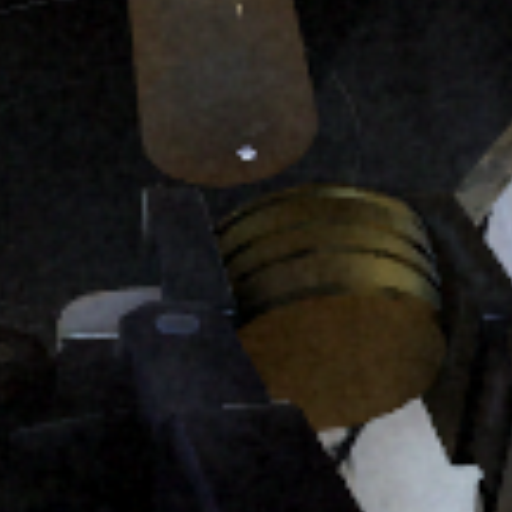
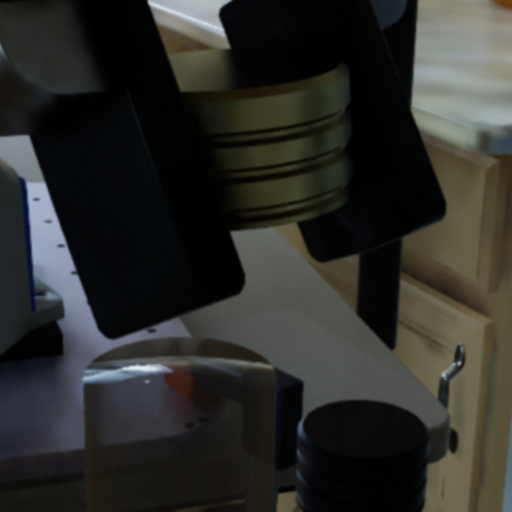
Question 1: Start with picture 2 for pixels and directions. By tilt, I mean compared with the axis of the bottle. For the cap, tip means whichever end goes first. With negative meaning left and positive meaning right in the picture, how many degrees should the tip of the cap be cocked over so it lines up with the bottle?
-5.0°
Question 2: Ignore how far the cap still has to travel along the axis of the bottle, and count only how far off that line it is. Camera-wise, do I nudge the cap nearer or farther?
nearer
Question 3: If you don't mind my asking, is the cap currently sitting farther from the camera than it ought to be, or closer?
farther
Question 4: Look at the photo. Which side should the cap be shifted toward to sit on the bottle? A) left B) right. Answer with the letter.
A
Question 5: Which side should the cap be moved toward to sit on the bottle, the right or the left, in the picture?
left
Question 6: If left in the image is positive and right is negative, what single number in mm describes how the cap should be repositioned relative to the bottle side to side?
+6 mm
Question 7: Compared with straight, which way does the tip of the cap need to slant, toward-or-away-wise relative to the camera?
Away from the camera
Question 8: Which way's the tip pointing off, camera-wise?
Toward the camera.
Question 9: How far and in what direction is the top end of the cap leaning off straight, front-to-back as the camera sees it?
3.1° away from the camera
